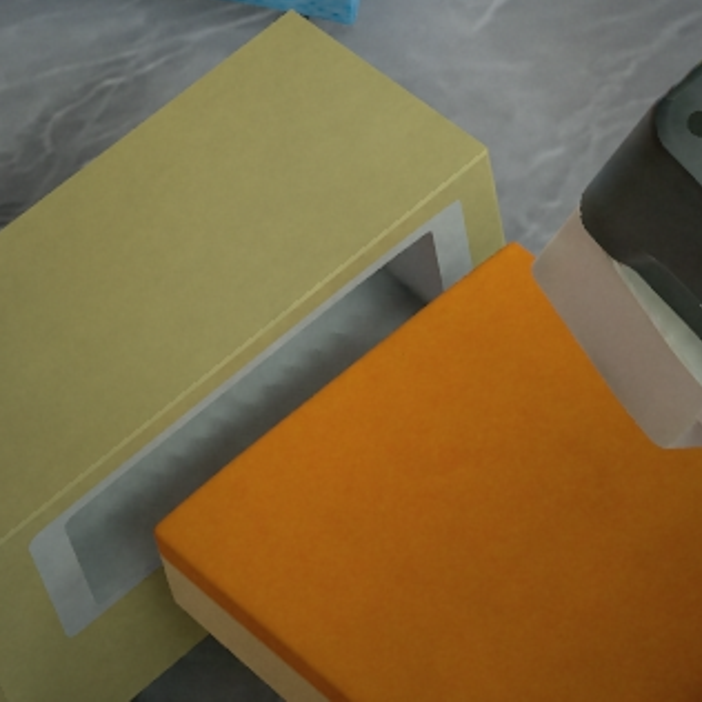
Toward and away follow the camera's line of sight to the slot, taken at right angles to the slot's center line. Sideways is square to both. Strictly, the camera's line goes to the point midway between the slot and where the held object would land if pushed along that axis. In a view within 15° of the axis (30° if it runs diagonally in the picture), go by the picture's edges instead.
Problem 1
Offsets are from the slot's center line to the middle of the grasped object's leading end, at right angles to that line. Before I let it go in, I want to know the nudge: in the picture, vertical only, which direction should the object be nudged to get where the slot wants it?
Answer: Down
